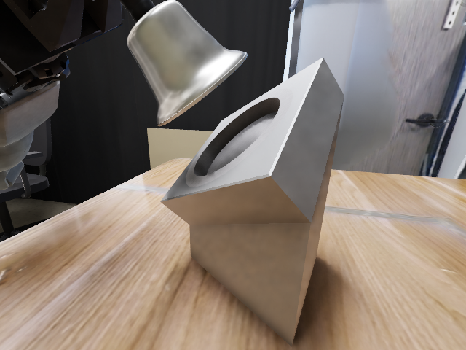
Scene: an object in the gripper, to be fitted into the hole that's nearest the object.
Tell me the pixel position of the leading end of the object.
[201, 91]
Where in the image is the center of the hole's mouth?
[233, 135]
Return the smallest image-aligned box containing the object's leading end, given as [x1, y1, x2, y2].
[158, 55, 247, 127]
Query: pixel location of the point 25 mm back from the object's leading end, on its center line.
[177, 58]
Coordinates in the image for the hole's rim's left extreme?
[194, 170]
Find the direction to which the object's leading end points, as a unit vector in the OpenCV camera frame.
[0.56, 0.69, 0.45]
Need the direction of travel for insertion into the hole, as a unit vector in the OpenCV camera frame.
[0.64, 0.66, 0.39]
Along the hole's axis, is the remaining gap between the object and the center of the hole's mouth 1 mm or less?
no
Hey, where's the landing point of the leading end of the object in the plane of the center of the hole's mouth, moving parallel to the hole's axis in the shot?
[234, 129]
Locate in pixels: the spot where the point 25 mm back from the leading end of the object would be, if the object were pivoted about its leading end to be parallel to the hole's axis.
[174, 60]
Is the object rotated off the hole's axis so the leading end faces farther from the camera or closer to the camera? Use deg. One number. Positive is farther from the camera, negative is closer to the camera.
3.2
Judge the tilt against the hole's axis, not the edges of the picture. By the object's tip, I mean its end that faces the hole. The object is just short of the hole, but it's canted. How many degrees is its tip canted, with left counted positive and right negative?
+5.1°
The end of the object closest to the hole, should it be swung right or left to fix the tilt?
It should be swung right.
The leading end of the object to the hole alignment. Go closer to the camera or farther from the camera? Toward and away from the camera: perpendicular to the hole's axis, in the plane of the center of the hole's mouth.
closer
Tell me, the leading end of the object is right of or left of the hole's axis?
right
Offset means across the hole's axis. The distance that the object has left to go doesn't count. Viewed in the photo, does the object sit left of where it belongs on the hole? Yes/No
No
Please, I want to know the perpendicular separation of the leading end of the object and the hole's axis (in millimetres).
11.6
